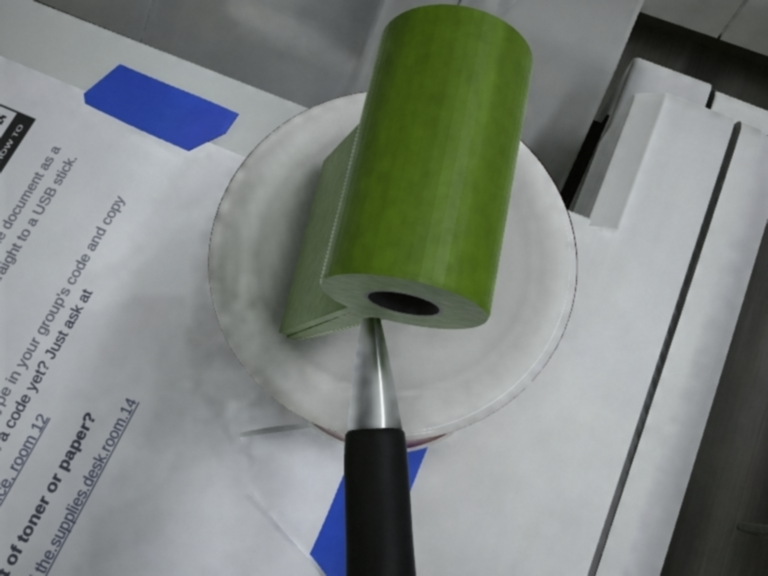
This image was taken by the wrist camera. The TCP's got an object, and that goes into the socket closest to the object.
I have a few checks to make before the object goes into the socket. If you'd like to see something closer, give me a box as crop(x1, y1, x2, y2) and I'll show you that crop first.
crop(240, 290, 520, 570)
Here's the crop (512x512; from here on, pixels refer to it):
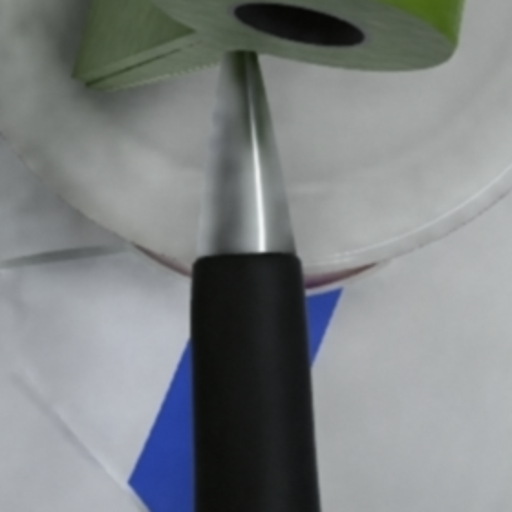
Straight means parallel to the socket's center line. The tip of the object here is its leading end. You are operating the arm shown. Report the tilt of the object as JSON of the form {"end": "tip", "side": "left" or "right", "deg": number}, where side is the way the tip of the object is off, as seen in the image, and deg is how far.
{"end": "tip", "side": "left", "deg": 14}
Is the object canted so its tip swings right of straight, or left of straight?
Left
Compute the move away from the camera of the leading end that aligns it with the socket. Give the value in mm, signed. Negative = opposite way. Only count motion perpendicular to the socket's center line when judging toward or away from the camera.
-9
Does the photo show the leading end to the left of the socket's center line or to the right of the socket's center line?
left
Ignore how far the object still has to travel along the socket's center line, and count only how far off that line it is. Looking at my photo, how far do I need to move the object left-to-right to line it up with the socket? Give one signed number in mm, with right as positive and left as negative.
+5 mm
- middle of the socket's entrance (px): (299, 25)
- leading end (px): (239, 54)
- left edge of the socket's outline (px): (233, 11)
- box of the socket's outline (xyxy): [234, 2, 364, 46]
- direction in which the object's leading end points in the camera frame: [-0.04, -0.96, 0.27]
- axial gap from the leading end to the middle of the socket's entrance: 2 mm
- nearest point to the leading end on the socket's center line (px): (295, 41)
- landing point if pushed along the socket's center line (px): (242, 38)
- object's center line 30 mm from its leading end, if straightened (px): (167, 376)
